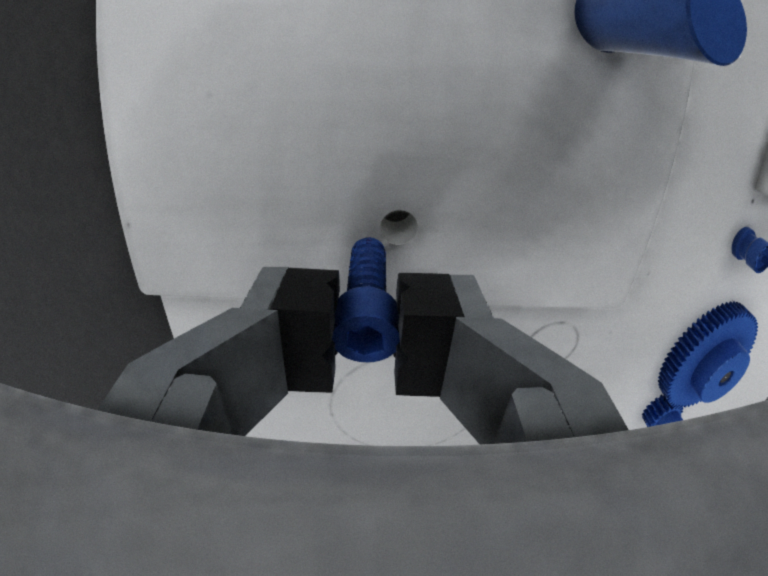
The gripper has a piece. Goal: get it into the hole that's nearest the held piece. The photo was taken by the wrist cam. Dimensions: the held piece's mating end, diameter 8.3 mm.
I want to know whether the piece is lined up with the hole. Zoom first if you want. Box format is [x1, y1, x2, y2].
[310, 140, 470, 300]
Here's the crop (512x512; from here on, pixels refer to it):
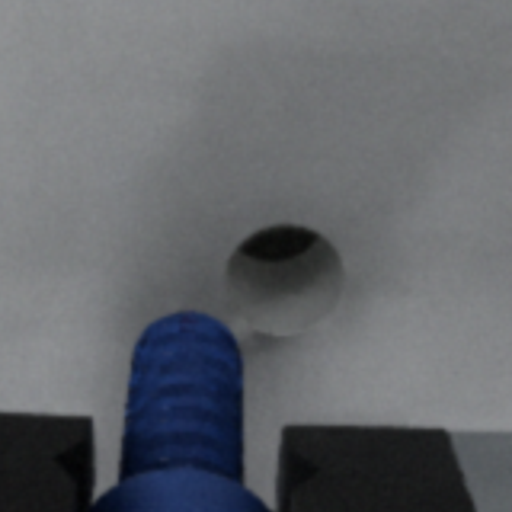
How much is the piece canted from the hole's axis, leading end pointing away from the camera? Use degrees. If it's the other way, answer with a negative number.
-6
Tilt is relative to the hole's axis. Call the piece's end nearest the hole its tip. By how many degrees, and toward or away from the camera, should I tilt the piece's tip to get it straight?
6 degrees, away from the camera.
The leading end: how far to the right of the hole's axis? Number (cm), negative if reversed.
-0.77
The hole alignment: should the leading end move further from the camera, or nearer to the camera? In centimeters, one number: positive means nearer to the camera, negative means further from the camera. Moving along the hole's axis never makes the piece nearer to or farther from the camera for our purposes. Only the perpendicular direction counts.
0.40
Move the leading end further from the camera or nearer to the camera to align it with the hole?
nearer
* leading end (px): (188, 357)
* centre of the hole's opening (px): (284, 281)
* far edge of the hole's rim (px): (287, 334)
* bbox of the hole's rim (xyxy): [226, 227, 343, 334]
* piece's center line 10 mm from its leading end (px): (185, 440)
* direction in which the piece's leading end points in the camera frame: [-0.01, -0.64, 0.77]
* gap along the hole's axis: 0.35 cm
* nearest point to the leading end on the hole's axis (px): (288, 301)
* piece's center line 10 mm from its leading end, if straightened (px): (188, 427)
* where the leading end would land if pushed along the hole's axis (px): (188, 336)
